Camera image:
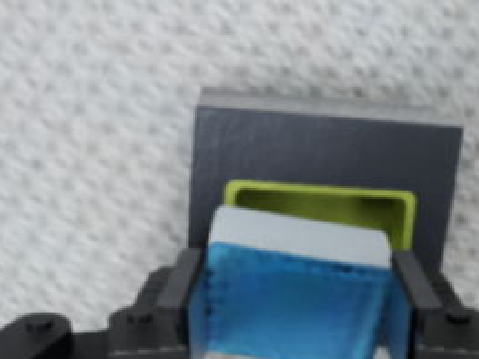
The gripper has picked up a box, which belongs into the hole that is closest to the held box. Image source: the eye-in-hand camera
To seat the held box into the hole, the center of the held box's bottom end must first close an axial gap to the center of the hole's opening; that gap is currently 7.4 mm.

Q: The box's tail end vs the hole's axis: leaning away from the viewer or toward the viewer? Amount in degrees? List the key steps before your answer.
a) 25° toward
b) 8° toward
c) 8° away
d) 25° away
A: Leading end at [294, 268]
10 mm back along its center line: [294, 291]
If it were straight, that would be at [298, 284]
The difference has a component of 5.1 px away from the viewer
At about 3.56 px/mm, that's 5.1 / 3.56 = 1.4 mm
Its tail end leans asin(1.4 / 10) = 8° that way, so its leading end points toward the viewer
So: c
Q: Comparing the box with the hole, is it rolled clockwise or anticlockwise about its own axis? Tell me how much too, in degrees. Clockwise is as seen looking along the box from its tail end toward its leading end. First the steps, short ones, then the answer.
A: Across its leading end, its midline runs from [209, 254] to [376, 280]
Matched to the hole, that would run from [209, 260] to [377, 274]
So it's rolled about 5° clockwise
So: 5° clockwise
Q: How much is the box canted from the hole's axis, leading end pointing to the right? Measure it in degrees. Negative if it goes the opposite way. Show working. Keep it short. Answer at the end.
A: Leading end at [294, 268]
10 mm back along its center line: [294, 291]
If it were straight, that would be at [298, 284]
The difference has a component of 5.7 px to the left
At about 4.02 px/mm, that's 5.7 / 4.02 = 1.4 mm
Its tail end leans asin(1.4 / 10) = 8° that way, so its leading end points to the right
So: 8
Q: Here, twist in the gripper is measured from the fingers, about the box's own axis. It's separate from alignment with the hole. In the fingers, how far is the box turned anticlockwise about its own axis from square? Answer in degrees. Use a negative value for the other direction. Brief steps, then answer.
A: Across its leading end, its midline runs from [209, 254] to [376, 280]
Square in the fingers, that would run from [209, 267] to [378, 268]
So it's rolled about 10° clockwise
So: -10
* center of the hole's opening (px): [318, 253]
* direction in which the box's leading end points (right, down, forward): [-0.03, -0.35, 0.94]
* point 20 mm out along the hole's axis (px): [330, 285]
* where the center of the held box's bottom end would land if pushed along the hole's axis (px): [291, 257]
